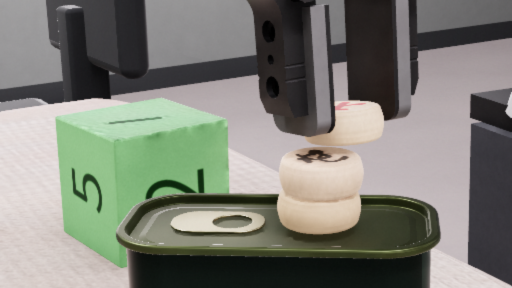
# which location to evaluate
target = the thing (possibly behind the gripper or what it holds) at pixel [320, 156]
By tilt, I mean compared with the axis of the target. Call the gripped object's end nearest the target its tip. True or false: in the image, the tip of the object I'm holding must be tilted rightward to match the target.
False
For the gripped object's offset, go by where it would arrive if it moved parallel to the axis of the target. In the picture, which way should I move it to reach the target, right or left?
left
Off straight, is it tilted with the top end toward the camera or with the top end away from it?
Top away
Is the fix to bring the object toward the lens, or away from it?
Toward the lens, 12.3 mm.
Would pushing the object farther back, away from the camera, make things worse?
Yes
